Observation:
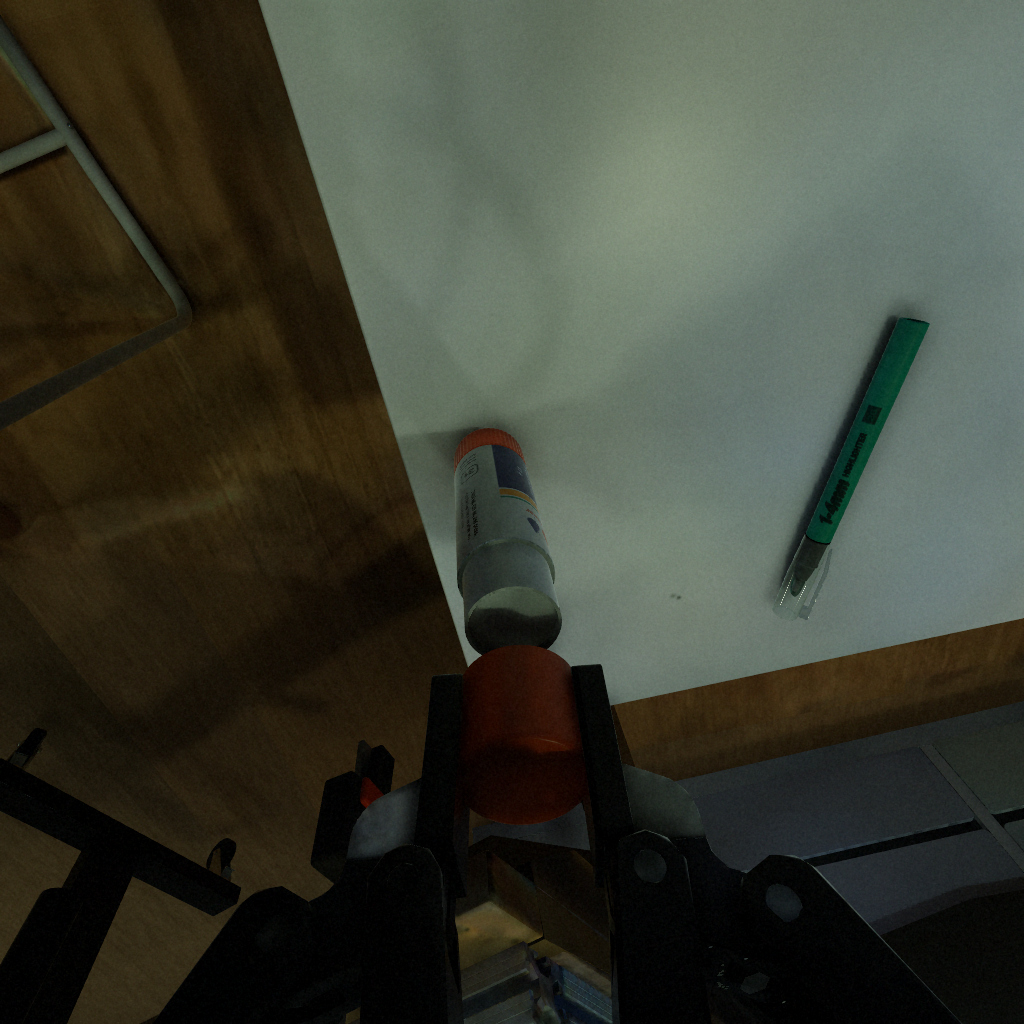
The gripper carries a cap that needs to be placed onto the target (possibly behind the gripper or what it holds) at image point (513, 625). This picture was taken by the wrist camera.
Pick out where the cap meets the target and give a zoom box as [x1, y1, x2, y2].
[400, 530, 700, 830]
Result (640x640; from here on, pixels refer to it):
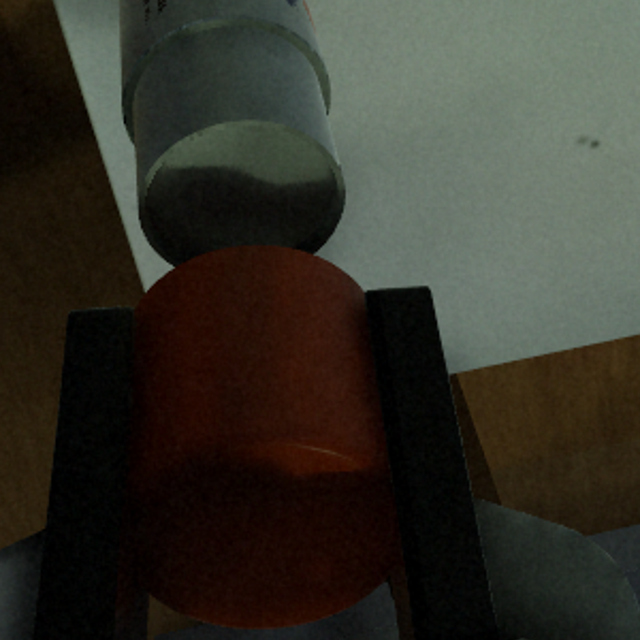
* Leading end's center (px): [253, 339]
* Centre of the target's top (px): [242, 204]
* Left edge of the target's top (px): [138, 220]
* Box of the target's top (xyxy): [137, 120, 345, 282]
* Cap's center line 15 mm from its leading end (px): [259, 451]
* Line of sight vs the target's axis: 41 deg
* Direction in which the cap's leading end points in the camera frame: [-0.03, -0.47, 0.88]
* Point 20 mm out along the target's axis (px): [262, 336]
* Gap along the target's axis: 0.0121 m
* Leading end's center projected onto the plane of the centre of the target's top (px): [242, 262]
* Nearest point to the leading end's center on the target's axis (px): [253, 280]
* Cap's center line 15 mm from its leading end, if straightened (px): [269, 453]
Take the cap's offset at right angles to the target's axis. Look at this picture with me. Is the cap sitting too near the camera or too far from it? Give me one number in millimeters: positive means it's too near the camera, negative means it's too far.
-8.8 mm
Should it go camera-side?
Yes.
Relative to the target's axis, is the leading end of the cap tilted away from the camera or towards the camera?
Away
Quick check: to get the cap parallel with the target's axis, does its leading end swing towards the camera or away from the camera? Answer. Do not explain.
Towards
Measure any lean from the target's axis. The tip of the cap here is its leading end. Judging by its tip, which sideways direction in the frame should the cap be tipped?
Left
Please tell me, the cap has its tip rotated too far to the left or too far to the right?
Too far to the right.
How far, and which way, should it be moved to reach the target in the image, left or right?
1.0 mm right
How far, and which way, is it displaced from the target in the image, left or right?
1.0 mm left
